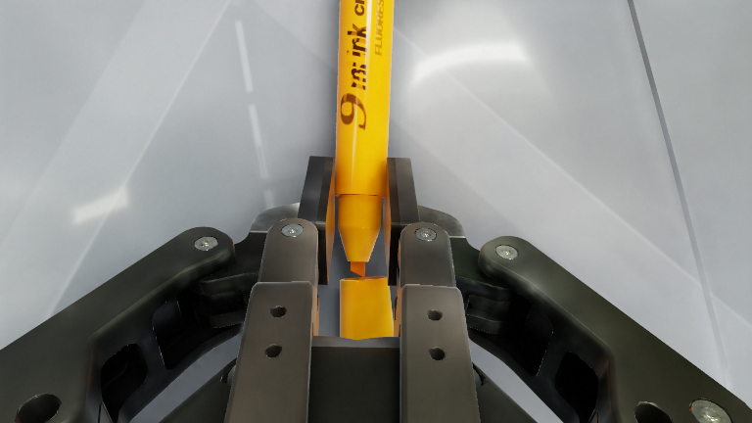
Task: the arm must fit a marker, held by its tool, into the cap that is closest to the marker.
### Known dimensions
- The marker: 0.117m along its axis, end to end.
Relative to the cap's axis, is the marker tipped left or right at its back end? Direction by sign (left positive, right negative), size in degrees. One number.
-5

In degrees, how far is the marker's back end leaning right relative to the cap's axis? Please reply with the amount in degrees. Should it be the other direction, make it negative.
5

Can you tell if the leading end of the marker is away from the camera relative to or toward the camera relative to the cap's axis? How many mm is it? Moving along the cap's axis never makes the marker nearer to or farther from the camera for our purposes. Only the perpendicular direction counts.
Can't tell exactly from this view: somewhere between 18.0 mm toward and 5.0 mm away. I'd look again from closer, or from another side.

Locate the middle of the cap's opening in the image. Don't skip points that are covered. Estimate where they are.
(364, 278)

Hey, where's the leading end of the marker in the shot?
(359, 276)

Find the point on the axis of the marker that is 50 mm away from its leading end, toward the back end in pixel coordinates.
(364, 124)

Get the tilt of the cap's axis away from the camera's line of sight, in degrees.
87°

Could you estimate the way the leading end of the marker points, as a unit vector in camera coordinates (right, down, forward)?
[-0.03, 1.00, -0.05]

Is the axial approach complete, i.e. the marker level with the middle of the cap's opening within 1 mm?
Yes

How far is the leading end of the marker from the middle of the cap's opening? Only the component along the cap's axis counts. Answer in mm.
0.7 mm

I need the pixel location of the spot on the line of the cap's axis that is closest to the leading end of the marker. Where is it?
(364, 276)

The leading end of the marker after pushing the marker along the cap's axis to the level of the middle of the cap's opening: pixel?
(359, 279)

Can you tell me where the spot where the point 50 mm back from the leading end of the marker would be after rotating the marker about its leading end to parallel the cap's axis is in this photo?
(351, 125)

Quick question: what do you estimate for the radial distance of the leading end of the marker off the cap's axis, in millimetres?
3.3 mm

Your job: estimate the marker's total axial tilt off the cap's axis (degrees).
5°
